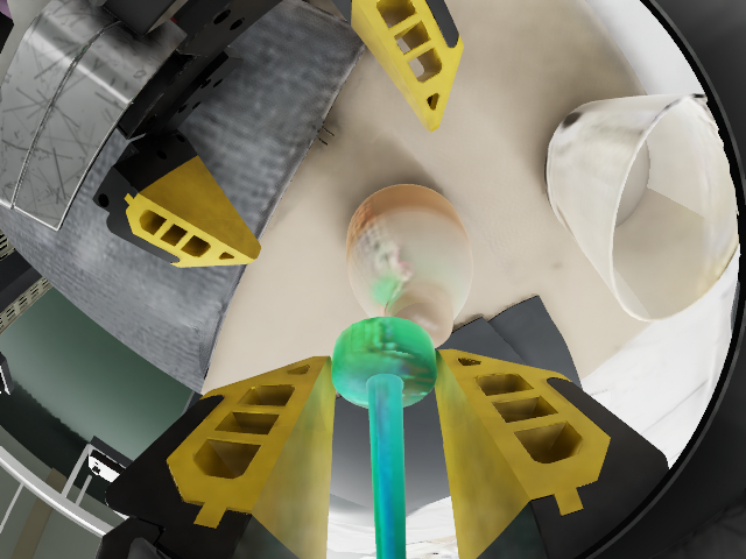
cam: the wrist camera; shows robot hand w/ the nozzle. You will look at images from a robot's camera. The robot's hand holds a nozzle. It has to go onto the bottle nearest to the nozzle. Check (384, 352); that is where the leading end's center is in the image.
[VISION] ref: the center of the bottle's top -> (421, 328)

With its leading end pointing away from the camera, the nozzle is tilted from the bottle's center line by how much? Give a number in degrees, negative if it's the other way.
-4

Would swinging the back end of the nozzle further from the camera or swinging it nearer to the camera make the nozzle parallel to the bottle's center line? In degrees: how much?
Nearer, 4°

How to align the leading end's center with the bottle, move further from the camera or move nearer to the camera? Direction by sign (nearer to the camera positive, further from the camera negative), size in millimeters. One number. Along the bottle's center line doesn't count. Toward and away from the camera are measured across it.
-7.8

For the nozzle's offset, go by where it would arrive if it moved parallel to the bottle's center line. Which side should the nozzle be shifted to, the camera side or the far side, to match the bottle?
The far side, 7.8 mm.

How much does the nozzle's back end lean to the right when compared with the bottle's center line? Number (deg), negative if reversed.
0
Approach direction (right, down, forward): [0.01, -0.51, 0.86]
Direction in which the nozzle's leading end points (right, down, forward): [0.01, -0.57, 0.82]
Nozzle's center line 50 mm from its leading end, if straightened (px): (386, 505)
